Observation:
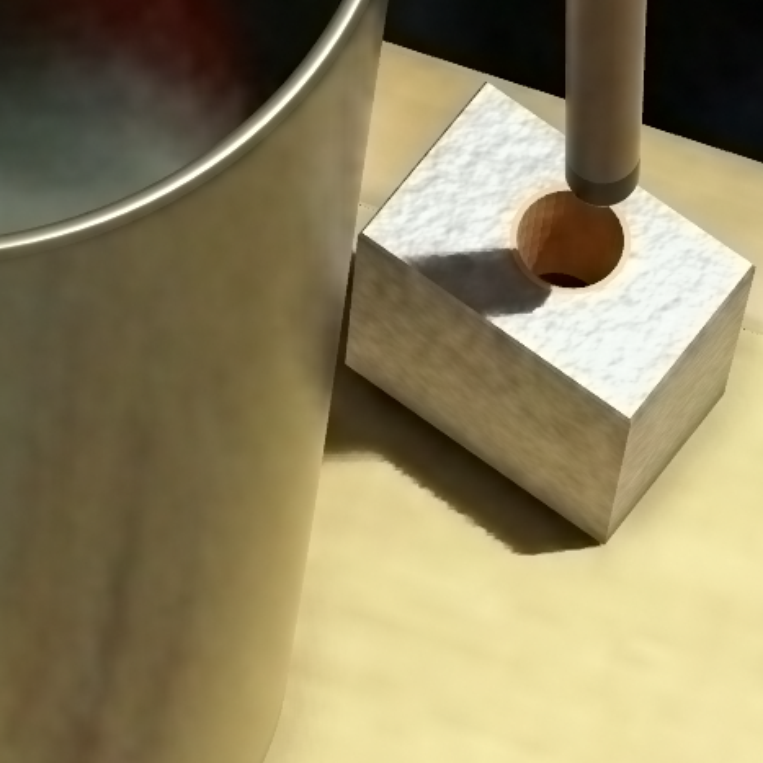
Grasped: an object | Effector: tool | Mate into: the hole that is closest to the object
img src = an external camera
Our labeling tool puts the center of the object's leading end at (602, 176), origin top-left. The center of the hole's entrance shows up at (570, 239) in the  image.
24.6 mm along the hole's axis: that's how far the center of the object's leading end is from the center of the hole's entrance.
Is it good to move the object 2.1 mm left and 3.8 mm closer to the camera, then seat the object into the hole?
No. That move goes the wrong way. Swing the object's rear end 3.9° right, pivoting on its bottom. Move the object 2.1 mm left and 3.8 mm farther from the camera. Then slide it straight in.
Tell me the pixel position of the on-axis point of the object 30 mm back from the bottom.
(605, 50)
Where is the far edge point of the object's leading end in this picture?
(608, 142)
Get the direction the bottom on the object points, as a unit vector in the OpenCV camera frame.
[-0.01, 0.36, 0.93]
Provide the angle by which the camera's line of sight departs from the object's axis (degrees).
24.6°
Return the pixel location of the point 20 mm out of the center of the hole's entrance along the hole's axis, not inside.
(584, 159)
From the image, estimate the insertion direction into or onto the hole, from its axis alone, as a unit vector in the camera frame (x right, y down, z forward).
[-0.08, 0.38, 0.92]
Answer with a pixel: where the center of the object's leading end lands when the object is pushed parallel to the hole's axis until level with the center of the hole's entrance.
(584, 274)
